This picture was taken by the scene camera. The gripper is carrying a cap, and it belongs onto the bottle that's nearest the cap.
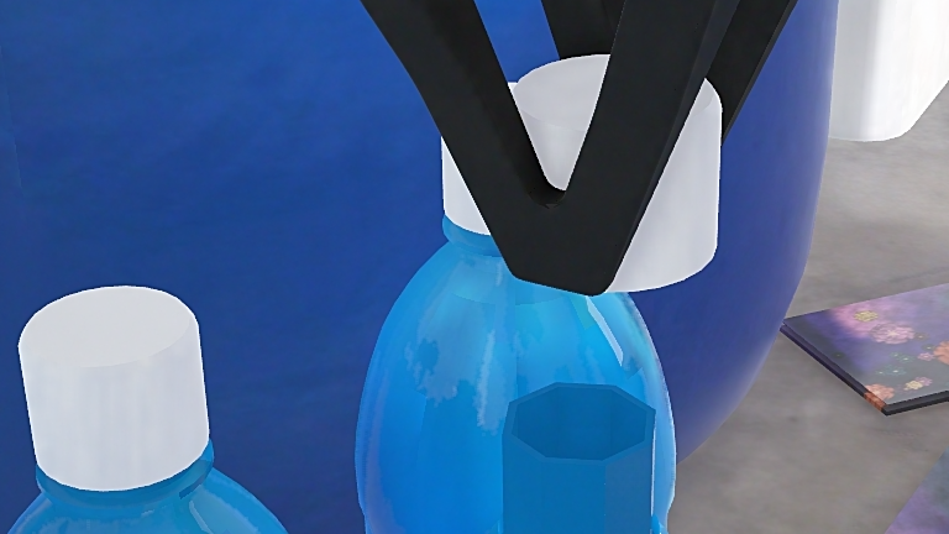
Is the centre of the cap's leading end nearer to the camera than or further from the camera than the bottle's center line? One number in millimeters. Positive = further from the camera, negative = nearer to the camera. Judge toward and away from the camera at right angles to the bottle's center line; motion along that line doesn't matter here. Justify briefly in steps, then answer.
Leading end at (611, 241), bottle at (579, 422)
Gap along the axis ≈ 34.1 mm
Pushed straight on, it lands at (608, 436)
Its miss has a component of 13.2 px nearer to the camera
Scale that way ≈ 3.45 px/mm
Offset = 13.2 / 3.45 = 3.8 mm
Answer: -3.8
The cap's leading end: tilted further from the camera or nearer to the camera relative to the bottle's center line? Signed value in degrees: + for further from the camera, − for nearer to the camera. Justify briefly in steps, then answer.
Leading end at (611, 241)
10 mm back along its center line: (612, 180)
If it were straight, that would be at (612, 180)
The difference has a component of 0.3 px nearer to the camera
At about 2.91 px/mm, that's 0.3 / 2.91 = 0.1 mm
Its back end leans asin(0.1 / 10) = 1° that way, so its leading end points further from the camera
Answer: +1
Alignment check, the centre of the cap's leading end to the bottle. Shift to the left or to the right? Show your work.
Leading end at (611, 241), bottle at (579, 422)
Gap along the axis ≈ 34.1 mm
Pushed straight on, it lands at (608, 436)
Its miss has a component of 29.3 px to the right
Scale that way ≈ 6.36 px/mm
Offset = 29.3 / 6.36 = 4.6 mm
Answer: left
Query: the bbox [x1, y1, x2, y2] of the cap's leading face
[508, 196, 716, 292]
